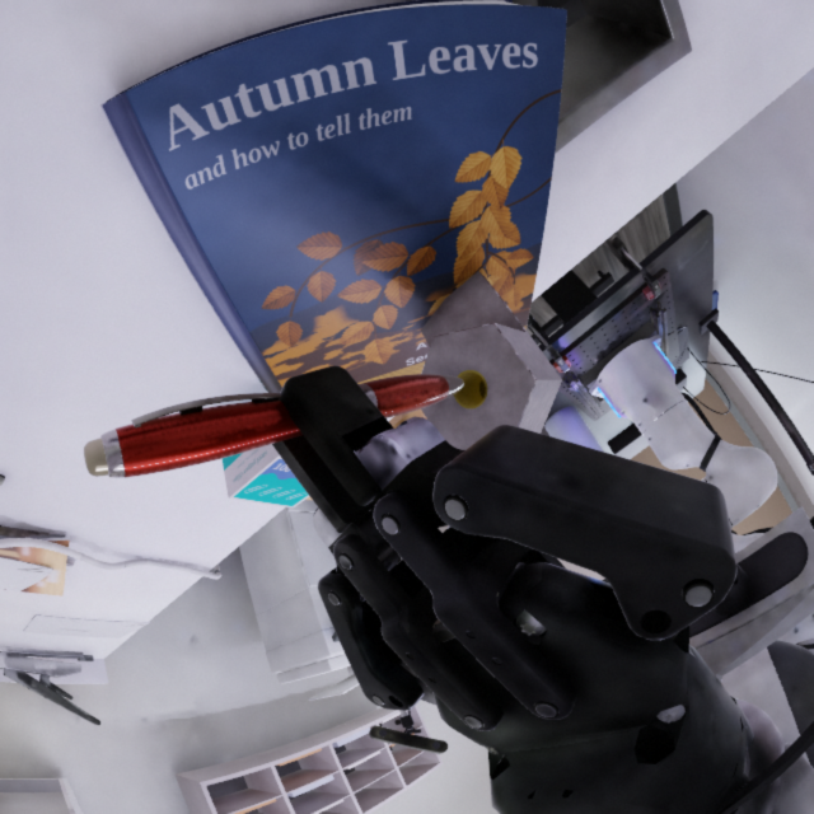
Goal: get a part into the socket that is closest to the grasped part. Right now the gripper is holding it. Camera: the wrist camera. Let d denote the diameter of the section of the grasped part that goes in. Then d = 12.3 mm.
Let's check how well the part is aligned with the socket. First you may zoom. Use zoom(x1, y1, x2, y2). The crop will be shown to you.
zoom(390, 320, 540, 470)
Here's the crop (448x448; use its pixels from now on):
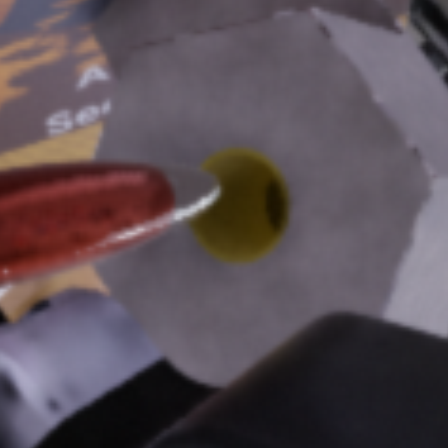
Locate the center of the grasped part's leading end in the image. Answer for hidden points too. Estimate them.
(210, 187)
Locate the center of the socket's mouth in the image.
(237, 205)
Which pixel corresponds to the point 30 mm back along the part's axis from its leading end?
(67, 215)
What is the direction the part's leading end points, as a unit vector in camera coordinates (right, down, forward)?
[0.67, -0.15, 0.73]
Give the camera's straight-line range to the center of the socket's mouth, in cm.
18.0 cm
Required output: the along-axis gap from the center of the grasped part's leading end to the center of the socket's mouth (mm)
12.4 mm
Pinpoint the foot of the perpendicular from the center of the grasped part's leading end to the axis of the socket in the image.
(196, 208)
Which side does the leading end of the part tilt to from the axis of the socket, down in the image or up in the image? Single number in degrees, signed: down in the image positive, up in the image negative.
-5
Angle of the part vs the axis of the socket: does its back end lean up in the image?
no
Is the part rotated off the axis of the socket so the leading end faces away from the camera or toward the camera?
toward
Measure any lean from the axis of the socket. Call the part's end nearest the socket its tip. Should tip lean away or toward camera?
away
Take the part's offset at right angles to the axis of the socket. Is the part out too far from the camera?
No
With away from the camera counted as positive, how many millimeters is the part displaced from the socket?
-2.3 mm
